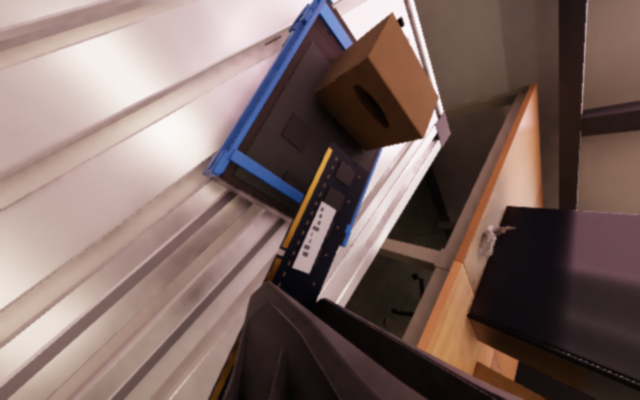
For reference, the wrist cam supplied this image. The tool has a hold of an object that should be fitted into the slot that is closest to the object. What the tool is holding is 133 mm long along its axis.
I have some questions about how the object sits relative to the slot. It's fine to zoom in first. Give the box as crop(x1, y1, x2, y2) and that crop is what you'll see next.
crop(140, 20, 510, 390)
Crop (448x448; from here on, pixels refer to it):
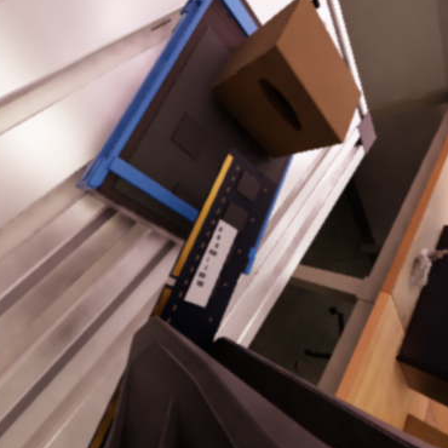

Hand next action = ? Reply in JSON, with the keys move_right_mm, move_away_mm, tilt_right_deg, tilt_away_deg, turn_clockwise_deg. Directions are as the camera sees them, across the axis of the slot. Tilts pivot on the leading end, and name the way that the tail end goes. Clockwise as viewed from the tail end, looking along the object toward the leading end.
{"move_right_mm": -0.9, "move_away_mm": 7.9, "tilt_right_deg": -2, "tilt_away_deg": -5, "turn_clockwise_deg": 0}
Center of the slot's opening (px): [282, 106]
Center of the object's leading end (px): [254, 167]
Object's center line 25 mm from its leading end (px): [232, 219]
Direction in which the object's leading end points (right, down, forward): [0.40, -0.89, 0.21]
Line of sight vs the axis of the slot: 47°
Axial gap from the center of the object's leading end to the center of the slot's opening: 42.2 mm
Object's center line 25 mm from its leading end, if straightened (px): [230, 217]
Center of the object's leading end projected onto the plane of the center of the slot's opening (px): [289, 95]
